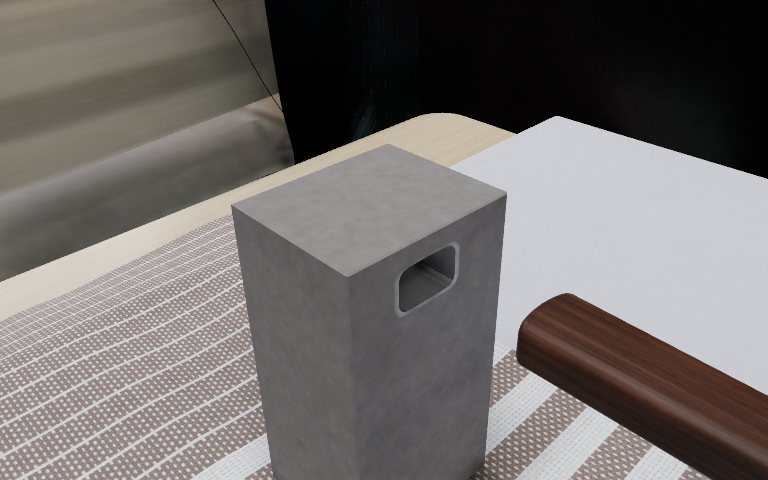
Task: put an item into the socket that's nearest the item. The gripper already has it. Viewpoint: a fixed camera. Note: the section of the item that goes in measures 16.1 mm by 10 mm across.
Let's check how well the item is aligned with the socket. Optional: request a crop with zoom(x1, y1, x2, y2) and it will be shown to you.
zoom(308, 20, 768, 480)
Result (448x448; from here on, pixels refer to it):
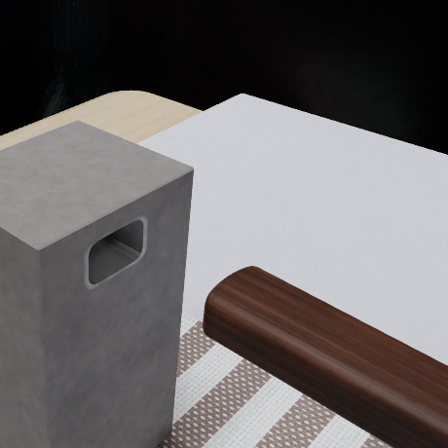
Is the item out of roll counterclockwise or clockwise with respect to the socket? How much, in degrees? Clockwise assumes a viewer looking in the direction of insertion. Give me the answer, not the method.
1° counterclockwise
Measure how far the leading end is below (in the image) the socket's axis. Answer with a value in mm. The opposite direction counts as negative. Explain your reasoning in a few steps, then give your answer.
Leading end at (221, 294), socket at (116, 251)
Gap along the axis ≈ 28.3 mm
Pushed straight in, it lands at (115, 237)
Its miss has a component of 11.9 px up in the image
Scale that way ≈ 4.54 px/mm
Offset = 11.9 / 4.54 = 2.6 mm
Answer: -2.6
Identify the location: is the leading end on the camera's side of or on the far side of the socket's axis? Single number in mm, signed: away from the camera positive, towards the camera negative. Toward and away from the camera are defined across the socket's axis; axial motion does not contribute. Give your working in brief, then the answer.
Leading end at (221, 294), socket at (116, 251)
Gap along the axis ≈ 28.3 mm
Pushed straight in, it lands at (115, 237)
Its miss has a component of 8.3 px towards the camera
Scale that way ≈ 2.6 px/mm
Offset = 8.3 / 2.6 = 3.2 mm
Answer: -3.2
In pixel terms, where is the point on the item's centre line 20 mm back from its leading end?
(316, 348)
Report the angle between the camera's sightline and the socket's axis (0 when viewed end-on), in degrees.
56
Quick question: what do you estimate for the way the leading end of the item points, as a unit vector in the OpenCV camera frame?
[-0.67, -0.38, 0.63]
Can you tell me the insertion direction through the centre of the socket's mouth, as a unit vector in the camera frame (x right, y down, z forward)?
[-0.68, -0.37, 0.63]
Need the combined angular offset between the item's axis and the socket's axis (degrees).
1
